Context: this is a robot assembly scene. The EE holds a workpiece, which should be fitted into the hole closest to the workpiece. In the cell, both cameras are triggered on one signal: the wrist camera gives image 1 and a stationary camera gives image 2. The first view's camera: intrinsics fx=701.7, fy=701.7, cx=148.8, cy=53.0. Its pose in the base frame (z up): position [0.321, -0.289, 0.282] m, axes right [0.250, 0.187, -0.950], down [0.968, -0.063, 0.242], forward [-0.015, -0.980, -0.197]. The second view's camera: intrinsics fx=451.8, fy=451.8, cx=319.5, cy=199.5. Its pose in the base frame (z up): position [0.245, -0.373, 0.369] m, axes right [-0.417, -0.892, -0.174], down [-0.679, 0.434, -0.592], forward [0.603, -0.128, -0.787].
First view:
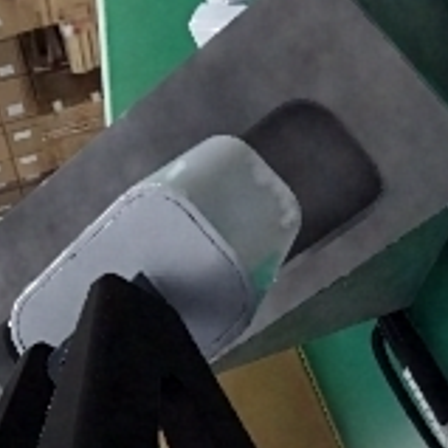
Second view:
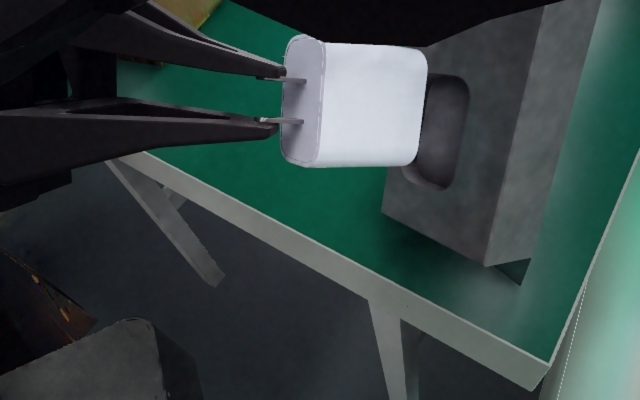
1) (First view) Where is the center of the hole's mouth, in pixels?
(274, 195)
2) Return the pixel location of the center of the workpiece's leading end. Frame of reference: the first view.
(202, 230)
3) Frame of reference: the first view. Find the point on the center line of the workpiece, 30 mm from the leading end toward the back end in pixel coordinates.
(152, 282)
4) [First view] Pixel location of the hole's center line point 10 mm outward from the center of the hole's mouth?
(267, 207)
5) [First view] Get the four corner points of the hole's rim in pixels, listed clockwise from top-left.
(162, 196), (308, 82), (401, 194), (243, 302)
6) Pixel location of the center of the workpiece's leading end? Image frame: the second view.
(398, 108)
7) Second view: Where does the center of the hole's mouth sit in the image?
(431, 132)
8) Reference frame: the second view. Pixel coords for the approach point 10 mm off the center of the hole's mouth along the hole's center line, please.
(414, 131)
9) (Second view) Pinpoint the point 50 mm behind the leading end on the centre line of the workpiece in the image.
(280, 99)
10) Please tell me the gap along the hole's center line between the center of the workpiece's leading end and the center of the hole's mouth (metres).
0.026 m
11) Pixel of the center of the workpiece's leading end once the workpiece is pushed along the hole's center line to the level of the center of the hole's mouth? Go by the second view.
(446, 111)
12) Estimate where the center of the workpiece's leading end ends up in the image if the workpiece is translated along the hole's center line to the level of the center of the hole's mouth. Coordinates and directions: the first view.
(230, 198)
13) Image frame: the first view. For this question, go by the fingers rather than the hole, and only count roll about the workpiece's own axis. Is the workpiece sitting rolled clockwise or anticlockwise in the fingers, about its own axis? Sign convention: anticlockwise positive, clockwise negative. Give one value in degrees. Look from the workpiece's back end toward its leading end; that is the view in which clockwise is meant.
6.0
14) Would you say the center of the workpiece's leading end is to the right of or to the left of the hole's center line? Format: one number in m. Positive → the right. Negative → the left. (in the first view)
-0.011
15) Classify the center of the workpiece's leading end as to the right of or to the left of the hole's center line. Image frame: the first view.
Left
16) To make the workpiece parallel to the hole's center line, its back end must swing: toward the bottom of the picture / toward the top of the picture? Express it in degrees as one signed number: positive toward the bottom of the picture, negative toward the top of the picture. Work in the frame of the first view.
0.4
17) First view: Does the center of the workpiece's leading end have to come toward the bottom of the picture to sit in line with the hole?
No
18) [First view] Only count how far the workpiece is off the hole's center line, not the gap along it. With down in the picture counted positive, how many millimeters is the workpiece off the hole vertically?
2 mm
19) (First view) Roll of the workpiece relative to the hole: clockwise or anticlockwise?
Anticlockwise
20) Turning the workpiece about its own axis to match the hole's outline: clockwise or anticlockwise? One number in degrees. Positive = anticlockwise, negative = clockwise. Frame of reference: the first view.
-4.7
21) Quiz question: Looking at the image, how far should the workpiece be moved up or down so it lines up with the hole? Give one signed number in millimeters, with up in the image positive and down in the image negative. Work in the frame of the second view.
-9 mm
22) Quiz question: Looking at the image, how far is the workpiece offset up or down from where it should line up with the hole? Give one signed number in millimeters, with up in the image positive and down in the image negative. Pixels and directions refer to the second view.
+9 mm
